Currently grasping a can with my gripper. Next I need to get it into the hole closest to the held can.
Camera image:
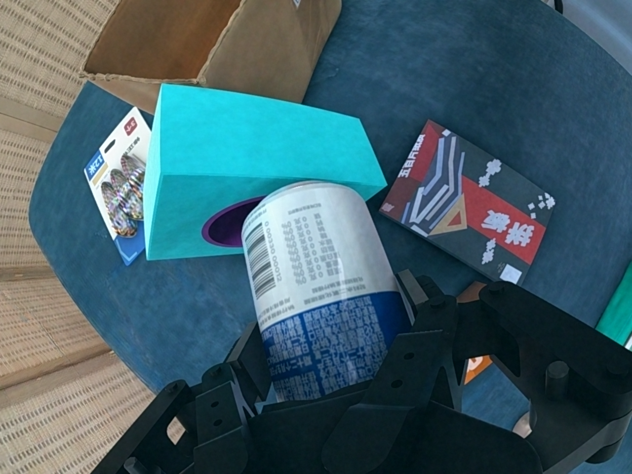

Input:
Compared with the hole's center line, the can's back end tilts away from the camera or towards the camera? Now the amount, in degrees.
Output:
8° towards
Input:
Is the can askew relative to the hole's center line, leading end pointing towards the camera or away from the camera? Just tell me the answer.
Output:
away
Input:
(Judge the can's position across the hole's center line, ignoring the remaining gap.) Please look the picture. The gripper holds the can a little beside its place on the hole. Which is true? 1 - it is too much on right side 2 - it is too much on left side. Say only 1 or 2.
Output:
1
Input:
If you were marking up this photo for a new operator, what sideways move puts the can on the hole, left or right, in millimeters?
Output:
Left, 22.6 mm
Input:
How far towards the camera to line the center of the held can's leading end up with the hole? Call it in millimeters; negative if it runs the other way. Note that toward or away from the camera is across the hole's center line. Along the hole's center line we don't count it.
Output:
-34.4
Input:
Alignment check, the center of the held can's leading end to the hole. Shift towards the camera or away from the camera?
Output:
away
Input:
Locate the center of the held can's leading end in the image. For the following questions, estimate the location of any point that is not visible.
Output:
[300, 209]
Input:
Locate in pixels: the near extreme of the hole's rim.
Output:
[253, 201]
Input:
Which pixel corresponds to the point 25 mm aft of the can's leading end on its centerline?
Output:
[312, 253]
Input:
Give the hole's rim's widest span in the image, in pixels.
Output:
110
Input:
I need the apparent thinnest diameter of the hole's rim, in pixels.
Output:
42
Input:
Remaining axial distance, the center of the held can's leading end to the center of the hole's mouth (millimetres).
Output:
10.8 mm
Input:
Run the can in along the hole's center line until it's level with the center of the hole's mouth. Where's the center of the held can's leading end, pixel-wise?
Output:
[295, 191]
